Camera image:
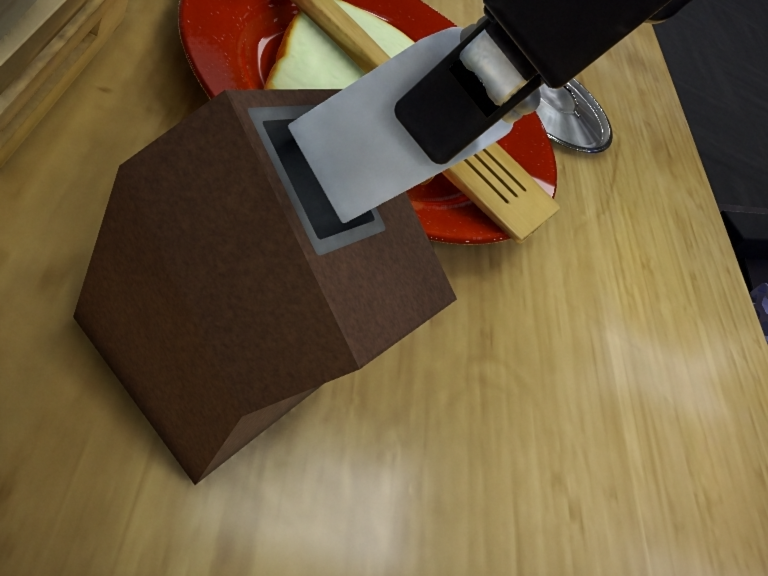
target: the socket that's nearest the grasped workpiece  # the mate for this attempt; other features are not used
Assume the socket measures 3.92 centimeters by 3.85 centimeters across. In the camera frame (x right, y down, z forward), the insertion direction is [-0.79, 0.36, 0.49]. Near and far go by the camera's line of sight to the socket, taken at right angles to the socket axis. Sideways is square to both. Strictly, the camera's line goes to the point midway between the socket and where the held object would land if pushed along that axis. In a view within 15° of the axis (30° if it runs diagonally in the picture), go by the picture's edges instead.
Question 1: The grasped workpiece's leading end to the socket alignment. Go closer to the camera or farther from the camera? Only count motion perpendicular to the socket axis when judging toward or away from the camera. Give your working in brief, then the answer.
Leading end at [337, 164], socket at [322, 174]
Gap along the axis ≈ 2.0 mm
Pushed straight in, it lands at [332, 167]
Its miss has a component of 12.1 px farther from the camera
Scale that way ≈ 1.5 px/mm
Offset = 12.1 / 1.5 = 8.1 mm
Answer: closer

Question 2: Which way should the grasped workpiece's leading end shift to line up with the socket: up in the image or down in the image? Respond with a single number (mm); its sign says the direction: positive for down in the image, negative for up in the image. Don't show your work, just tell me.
+0.3

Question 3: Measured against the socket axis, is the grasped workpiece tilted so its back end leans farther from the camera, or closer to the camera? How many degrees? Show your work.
If it were straight, the grasped workpiece would be seen about 62° from end-on
It's seen about 62° from end-on
Its back end leans 62 - 62 = 0°
Answer: 0°

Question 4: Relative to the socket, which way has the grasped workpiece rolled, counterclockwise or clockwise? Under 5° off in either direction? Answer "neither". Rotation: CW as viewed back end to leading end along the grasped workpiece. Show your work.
Across its leading end, its midline runs from [310, 117] to [363, 211]
Matched to the socket, that would run from [314, 116] to [360, 212]
So it's rolled about 7° counterclockwise
Answer: counterclockwise

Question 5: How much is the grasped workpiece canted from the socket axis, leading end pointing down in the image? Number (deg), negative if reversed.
0

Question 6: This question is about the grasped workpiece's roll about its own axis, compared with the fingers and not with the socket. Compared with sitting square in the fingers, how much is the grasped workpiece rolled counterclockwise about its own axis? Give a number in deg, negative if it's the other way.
-2

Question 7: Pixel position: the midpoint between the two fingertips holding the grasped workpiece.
[438, 126]

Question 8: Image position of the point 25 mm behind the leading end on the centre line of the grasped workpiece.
[398, 128]

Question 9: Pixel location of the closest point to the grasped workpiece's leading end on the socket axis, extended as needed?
[327, 171]

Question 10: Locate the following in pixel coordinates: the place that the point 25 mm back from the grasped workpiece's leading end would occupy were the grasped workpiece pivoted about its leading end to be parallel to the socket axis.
[398, 128]

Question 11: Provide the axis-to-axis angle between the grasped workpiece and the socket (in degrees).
1°
